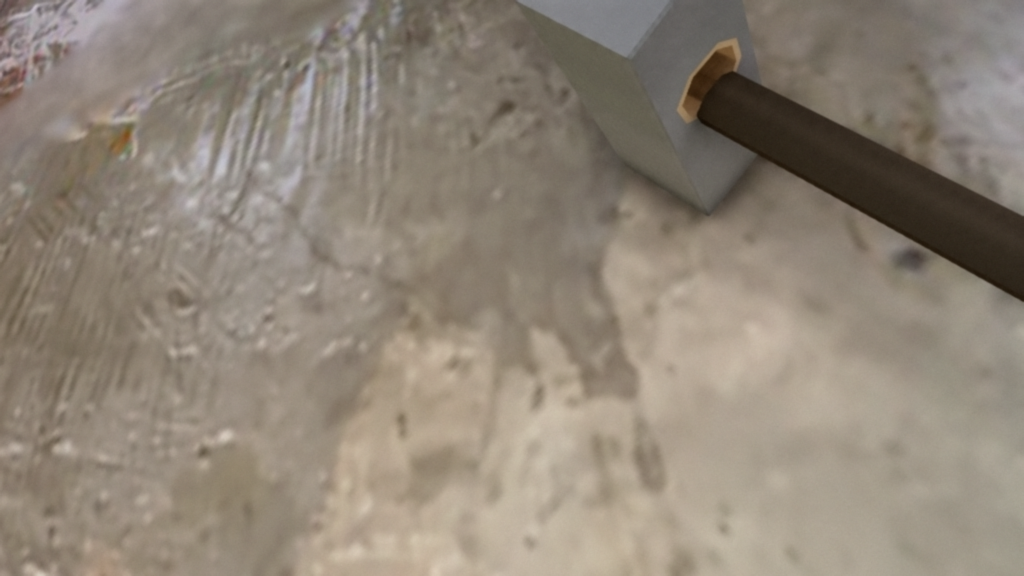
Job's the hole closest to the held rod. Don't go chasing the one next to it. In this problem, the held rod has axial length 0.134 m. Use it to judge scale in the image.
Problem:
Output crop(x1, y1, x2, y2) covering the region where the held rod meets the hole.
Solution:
crop(640, 0, 890, 250)
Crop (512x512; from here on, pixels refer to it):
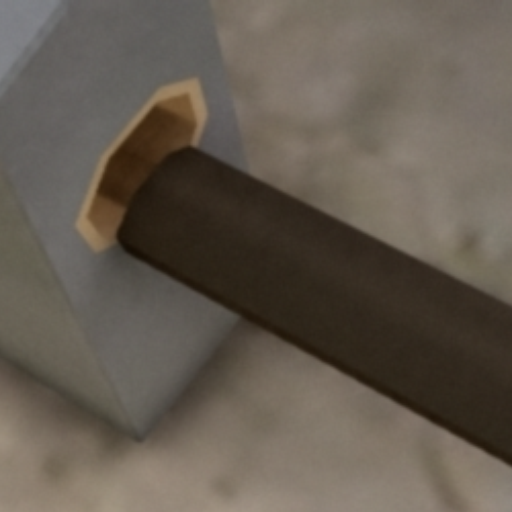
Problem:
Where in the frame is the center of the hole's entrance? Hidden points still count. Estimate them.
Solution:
[143, 170]
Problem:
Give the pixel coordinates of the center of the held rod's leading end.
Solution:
[155, 201]
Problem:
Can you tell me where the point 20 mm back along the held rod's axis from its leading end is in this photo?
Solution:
[343, 301]
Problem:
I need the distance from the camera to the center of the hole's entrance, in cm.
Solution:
14.6 cm
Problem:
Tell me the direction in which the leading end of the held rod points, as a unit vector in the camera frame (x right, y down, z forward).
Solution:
[-0.69, -0.55, 0.46]
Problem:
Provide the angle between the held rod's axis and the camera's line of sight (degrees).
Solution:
67°
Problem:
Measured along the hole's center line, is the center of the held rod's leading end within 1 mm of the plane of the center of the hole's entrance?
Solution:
yes
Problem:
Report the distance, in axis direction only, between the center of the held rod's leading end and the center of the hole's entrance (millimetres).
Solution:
0.4 mm
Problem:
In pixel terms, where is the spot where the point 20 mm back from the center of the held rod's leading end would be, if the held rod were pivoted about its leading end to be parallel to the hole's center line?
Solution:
[343, 297]
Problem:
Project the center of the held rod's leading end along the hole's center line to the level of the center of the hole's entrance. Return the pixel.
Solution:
[151, 199]
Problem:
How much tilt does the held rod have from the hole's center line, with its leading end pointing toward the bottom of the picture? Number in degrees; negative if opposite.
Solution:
-1
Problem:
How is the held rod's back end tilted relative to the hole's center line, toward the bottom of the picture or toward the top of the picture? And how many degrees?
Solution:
down, 1°
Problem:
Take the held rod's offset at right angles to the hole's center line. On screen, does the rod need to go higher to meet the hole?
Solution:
Yes
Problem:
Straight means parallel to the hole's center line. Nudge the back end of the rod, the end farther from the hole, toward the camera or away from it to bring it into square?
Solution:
Toward the camera
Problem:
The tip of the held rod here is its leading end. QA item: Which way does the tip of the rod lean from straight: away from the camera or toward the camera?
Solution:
The tip leans 2° toward the camera.
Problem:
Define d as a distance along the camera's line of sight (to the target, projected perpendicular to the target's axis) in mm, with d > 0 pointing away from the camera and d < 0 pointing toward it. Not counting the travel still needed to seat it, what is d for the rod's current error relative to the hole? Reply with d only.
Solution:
4.6
